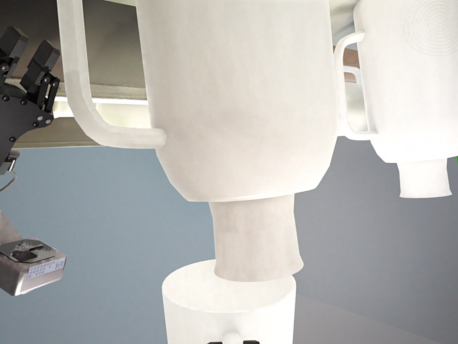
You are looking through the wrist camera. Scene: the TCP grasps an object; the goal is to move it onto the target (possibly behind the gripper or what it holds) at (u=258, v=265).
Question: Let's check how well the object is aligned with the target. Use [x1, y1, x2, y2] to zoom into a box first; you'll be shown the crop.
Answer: [130, 84, 390, 344]
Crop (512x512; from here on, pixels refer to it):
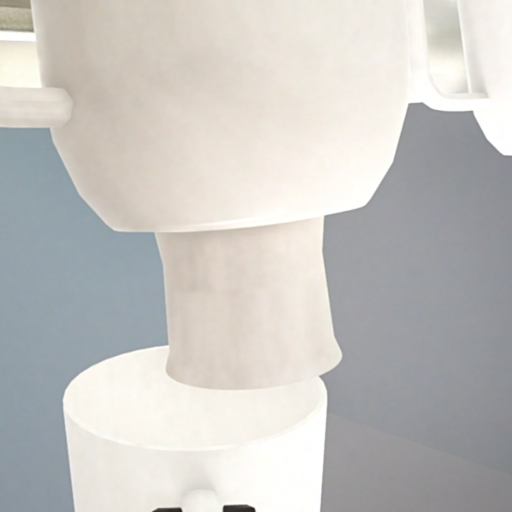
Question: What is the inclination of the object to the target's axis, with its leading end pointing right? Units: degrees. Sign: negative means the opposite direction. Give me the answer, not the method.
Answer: 5
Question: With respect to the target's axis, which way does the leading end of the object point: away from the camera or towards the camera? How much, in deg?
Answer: 3° towards
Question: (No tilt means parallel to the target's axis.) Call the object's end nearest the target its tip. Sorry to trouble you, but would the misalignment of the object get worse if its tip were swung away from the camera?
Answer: No
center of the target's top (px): (252, 358)
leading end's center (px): (195, 386)
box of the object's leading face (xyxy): [63, 343, 326, 450]
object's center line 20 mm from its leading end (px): (196, 441)
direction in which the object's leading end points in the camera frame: [-0.02, -1.00, -0.05]
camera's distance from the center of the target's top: 22.6 cm
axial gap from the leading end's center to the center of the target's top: 7.4 mm
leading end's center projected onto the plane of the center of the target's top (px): (192, 365)
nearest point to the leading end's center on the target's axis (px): (254, 379)
